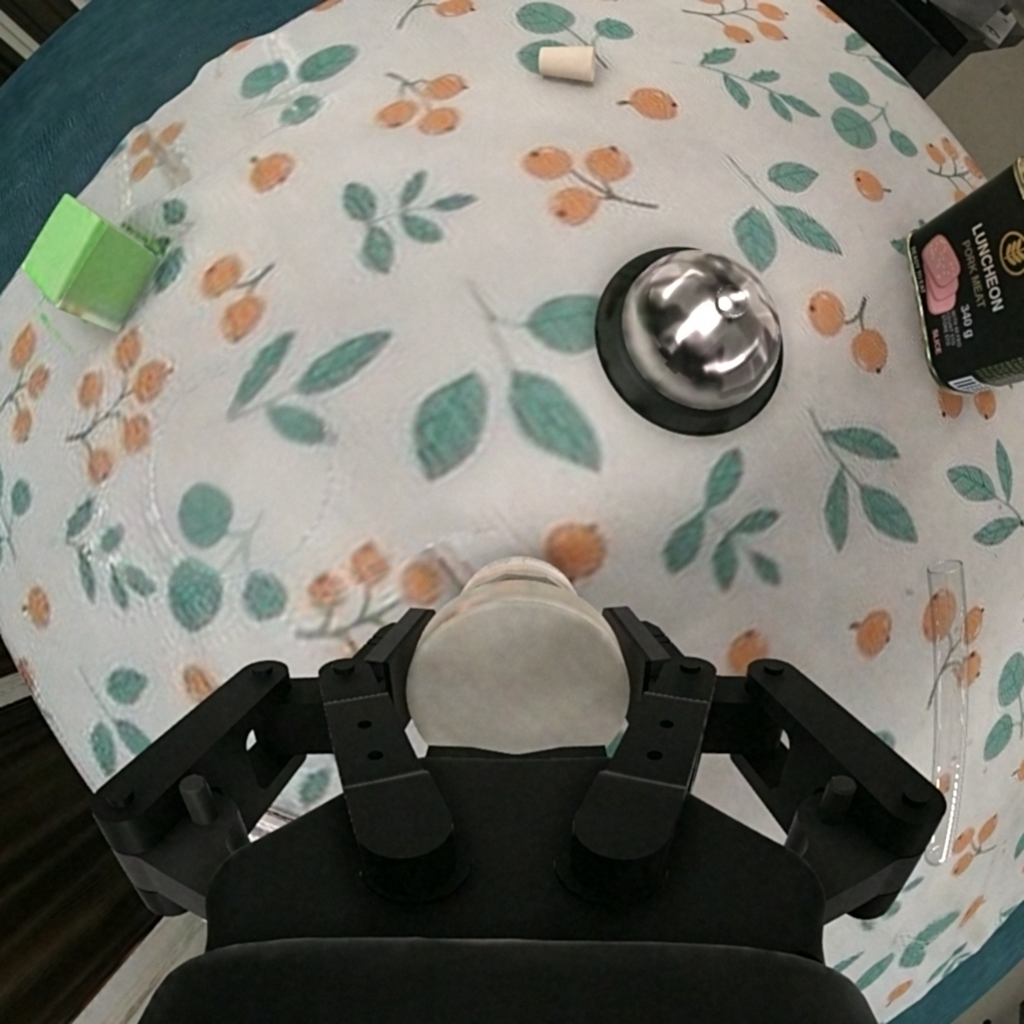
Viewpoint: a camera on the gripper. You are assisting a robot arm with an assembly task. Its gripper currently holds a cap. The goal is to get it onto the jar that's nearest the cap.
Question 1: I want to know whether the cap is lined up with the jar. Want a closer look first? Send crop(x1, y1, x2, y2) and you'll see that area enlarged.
crop(300, 490, 670, 860)
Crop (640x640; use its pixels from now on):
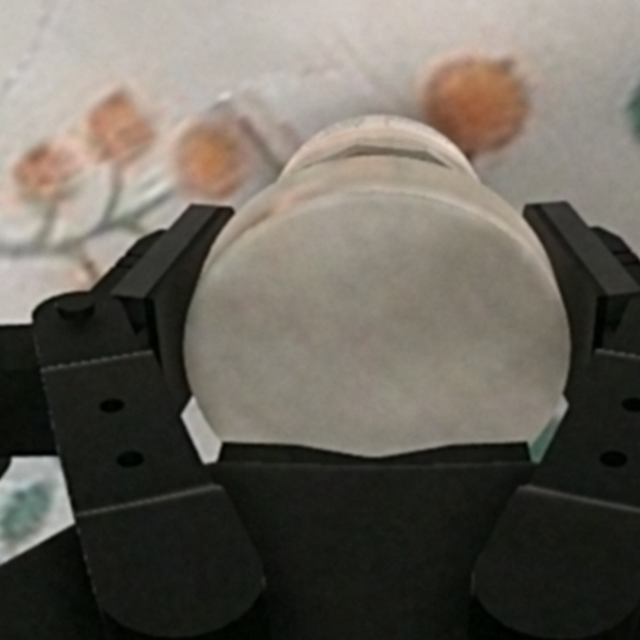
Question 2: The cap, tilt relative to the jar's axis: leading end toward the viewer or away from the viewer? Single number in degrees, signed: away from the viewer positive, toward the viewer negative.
-10.8
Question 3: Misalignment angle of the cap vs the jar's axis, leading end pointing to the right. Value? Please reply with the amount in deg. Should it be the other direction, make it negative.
0.1
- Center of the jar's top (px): (377, 276)
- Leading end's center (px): (377, 324)
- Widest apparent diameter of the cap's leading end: 360 px
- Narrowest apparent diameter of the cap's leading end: 307 px
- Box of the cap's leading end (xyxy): [198, 155, 557, 464]
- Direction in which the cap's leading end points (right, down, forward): [0.02, -0.21, 0.98]
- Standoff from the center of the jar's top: 27.1 mm
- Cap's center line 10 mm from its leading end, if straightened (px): (377, 347)
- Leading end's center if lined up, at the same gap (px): (376, 325)
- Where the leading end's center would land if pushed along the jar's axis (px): (378, 275)
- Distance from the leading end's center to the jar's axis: 0.2 mm
